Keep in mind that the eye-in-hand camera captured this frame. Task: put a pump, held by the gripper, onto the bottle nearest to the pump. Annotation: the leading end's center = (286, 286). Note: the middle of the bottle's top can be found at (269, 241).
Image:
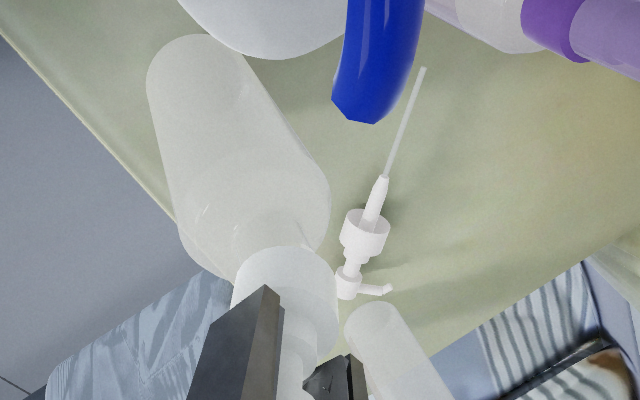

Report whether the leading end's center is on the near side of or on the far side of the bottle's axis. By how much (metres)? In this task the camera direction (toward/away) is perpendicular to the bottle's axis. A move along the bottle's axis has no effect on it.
0.000 m
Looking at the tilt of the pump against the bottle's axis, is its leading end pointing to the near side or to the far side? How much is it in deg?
far side, 8 degrees
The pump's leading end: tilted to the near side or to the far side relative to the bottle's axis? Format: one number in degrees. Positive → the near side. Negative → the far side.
-8
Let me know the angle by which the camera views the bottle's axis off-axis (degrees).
40 degrees
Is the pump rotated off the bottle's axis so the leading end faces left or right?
right
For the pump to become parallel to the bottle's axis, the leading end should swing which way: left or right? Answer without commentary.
left
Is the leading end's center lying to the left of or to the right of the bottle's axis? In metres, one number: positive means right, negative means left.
-0.001
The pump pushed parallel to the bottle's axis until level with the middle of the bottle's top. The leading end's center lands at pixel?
(266, 242)
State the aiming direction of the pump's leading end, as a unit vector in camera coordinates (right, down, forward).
[0.02, -0.52, 0.86]
